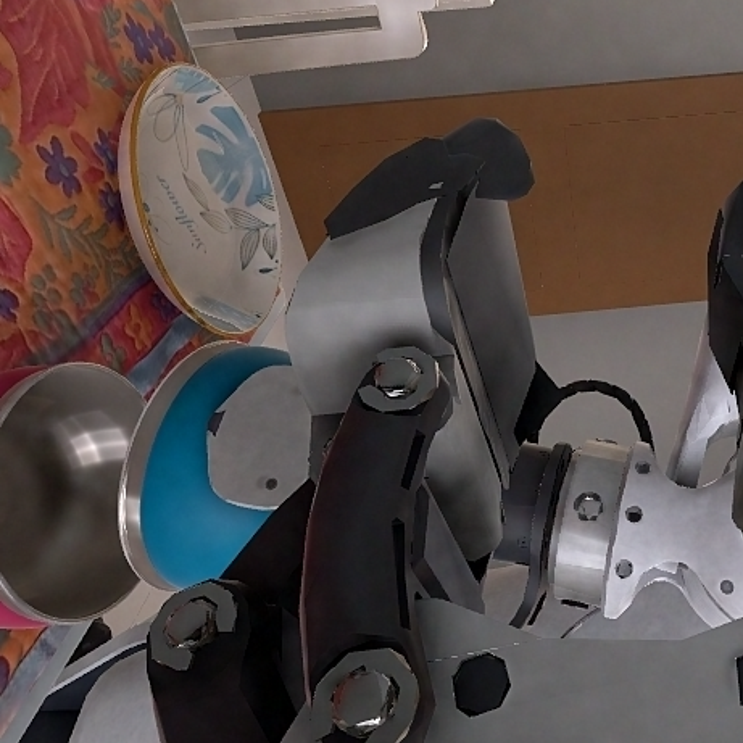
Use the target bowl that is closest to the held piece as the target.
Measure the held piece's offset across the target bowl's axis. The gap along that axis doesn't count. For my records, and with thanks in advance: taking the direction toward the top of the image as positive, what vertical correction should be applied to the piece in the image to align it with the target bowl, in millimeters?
-7.5 mm
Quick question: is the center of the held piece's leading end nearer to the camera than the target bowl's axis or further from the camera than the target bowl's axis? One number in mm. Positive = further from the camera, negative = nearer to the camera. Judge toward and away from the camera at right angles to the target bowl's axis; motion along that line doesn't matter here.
10.6
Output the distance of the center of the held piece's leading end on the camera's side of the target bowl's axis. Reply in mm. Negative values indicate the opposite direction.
-10.6
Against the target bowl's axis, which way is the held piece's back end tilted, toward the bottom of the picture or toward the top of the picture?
Down
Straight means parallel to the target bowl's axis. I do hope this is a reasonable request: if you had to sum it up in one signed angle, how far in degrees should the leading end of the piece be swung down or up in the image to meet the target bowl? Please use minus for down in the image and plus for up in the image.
-14°
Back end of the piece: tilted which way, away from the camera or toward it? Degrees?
Toward the camera, 3°
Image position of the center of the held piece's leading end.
(210, 462)
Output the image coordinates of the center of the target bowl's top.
(92, 488)
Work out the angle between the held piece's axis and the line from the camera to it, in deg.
59
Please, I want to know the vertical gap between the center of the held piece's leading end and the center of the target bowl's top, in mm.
50.4
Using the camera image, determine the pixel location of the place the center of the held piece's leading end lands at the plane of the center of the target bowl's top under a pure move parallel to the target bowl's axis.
(107, 471)
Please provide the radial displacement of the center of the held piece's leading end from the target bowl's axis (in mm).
13.0
